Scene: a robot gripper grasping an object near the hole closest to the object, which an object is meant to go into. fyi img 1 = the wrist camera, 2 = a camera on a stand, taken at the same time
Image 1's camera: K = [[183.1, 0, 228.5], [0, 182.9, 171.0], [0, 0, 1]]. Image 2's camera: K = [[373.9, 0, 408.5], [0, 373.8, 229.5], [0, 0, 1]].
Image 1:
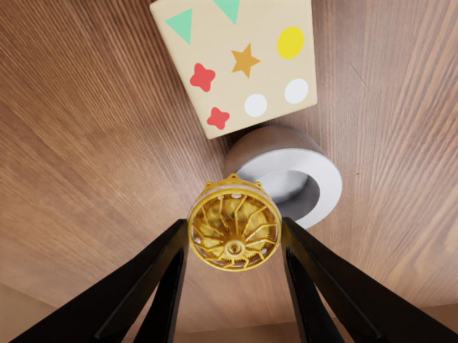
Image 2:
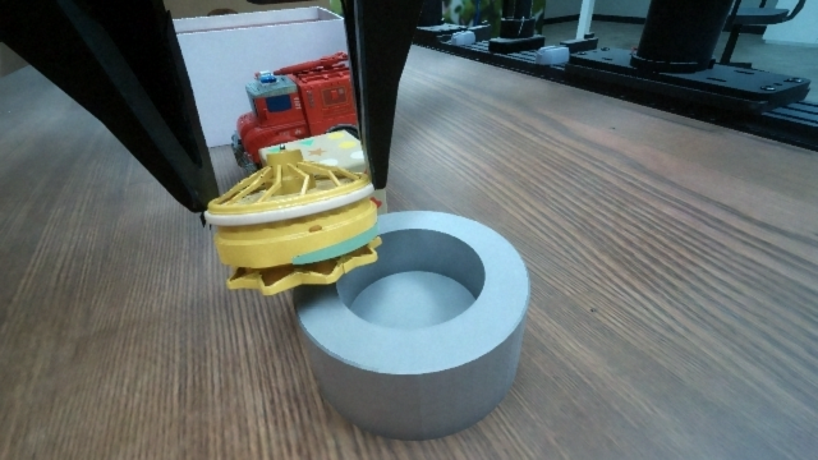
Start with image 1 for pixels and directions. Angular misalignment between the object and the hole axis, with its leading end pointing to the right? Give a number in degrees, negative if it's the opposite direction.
-3

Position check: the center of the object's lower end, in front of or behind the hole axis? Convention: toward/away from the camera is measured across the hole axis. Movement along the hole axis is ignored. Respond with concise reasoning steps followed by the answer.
Image 1: leading end at x=233, y=210, hole at x=281, y=200
Image 2: leading end at x=308, y=261, hole at x=410, y=270
Let g be the gap along the axis, d the offset away from image 1's camera, and s the offset to the right in image 1
s ≈ -32.1 mm
In image 1 it looks -2.5 mm out along the axis: 0.73 g + 0.67 d + 0.11 s = -2.5
In image 2 it looks 5.5 mm out along the axis: 0.76 g - 0.61 d + 0.24 s = 5.5
Solving: g = 9.9 mm, d = -9.3 mm
Answer: in front

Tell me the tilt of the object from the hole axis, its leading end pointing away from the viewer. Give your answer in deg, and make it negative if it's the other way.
19

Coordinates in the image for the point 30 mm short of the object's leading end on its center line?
x=234, y=240

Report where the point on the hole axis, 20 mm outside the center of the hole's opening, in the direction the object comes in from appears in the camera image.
x=289, y=224

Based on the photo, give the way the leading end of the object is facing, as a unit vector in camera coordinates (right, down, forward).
[0.01, -0.28, 0.96]

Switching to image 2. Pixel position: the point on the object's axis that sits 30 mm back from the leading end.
x=287, y=171

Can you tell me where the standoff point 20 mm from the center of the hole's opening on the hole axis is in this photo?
x=406, y=223

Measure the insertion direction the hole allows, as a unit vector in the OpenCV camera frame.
[0.06, 0.82, 0.57]

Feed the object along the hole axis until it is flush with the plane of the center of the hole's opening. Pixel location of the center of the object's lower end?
x=314, y=283

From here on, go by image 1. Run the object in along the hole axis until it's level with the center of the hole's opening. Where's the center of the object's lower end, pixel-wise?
x=233, y=199
